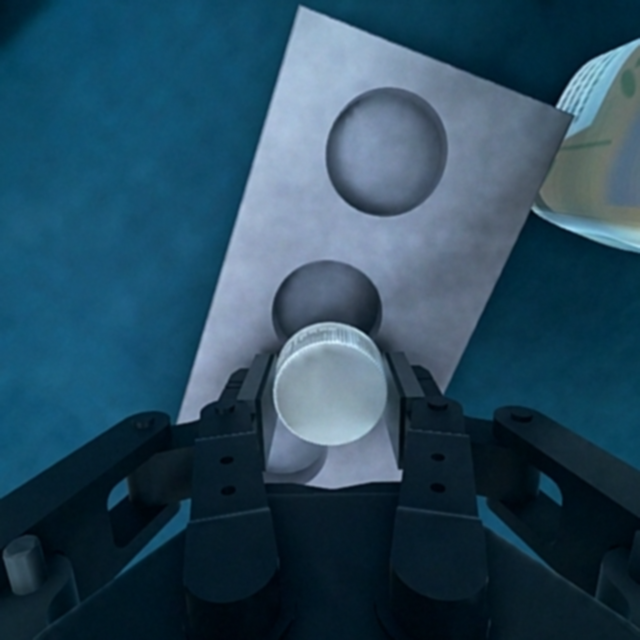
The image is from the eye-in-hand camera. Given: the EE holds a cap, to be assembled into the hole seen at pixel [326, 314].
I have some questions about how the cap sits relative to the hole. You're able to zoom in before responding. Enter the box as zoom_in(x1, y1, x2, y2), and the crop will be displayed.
zoom_in(210, 190, 510, 490)
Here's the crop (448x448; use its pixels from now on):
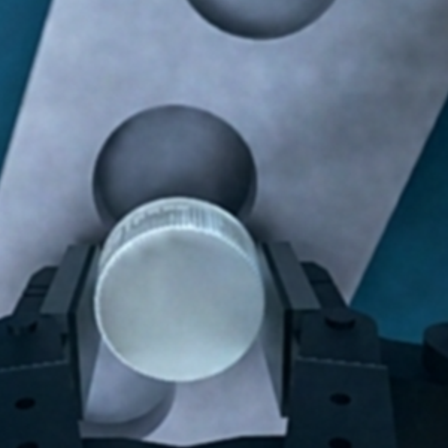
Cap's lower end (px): (179, 274)
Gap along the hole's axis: 5 mm
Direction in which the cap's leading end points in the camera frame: [0.02, -0.28, 0.96]
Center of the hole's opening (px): (174, 186)
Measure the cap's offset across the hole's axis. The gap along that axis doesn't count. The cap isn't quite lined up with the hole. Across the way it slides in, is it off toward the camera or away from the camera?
away
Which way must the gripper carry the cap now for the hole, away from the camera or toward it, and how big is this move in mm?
Toward the camera, 20 mm.
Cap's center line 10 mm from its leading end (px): (179, 292)
